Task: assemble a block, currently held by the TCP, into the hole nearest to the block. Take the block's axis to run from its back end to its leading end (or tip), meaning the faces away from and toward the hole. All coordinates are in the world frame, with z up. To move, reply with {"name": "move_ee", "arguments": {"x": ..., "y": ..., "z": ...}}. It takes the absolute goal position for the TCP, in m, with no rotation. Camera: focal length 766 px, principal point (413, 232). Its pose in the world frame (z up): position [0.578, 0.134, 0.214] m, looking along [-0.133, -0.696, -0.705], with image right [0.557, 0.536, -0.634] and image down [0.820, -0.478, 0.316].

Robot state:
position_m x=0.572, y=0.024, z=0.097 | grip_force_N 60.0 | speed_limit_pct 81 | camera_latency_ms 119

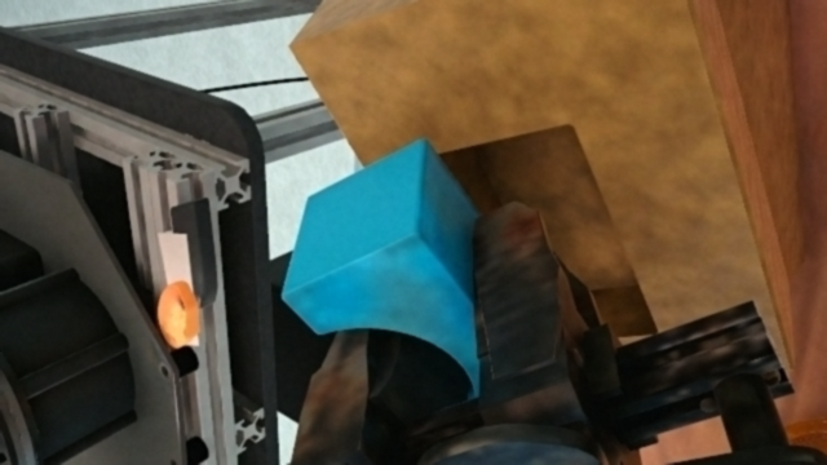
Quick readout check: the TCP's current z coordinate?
0.097 m
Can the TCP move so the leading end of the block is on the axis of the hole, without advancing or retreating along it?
{"name": "move_ee", "arguments": {"x": 0.589, "y": 0.035, "z": 0.087}}
